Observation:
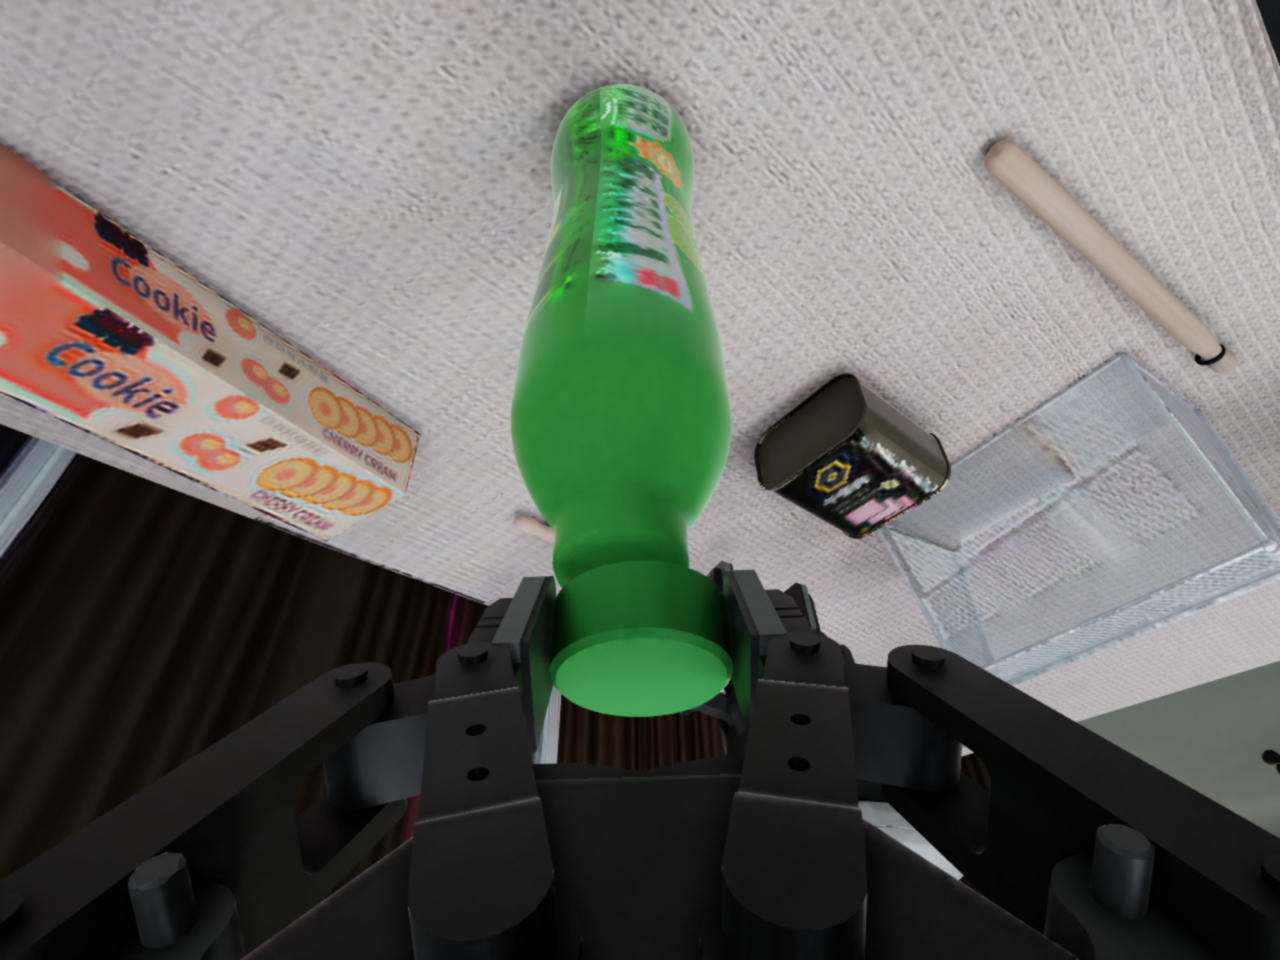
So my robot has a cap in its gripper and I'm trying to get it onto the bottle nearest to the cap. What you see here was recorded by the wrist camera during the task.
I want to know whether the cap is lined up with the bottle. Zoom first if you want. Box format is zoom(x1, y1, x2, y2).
zoom(450, 420, 780, 750)
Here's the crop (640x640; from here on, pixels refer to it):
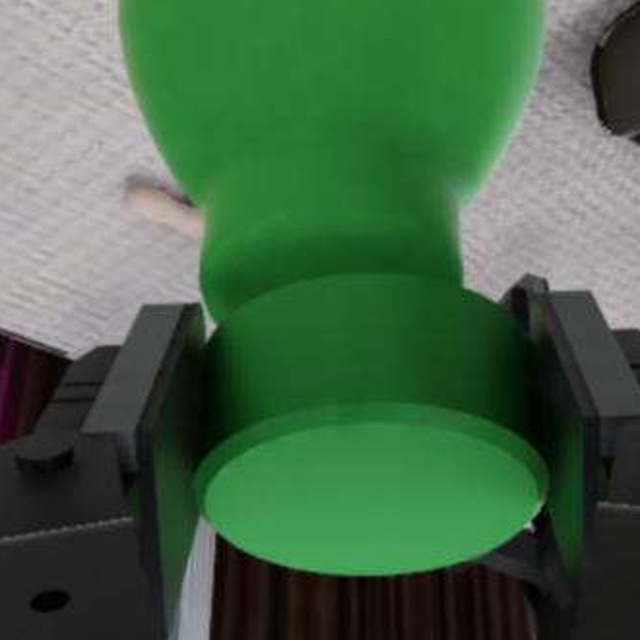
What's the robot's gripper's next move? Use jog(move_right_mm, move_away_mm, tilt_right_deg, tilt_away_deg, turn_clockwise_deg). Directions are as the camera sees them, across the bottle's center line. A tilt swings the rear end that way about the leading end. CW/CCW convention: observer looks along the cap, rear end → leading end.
jog(-4.5, 1.7, 0, 1, 0)
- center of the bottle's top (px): [331, 299]
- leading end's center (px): [368, 370]
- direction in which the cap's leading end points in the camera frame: [-0.02, -0.74, 0.68]
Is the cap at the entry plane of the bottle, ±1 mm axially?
no
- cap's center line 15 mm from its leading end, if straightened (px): [370, 486]
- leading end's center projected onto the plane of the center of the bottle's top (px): [367, 291]
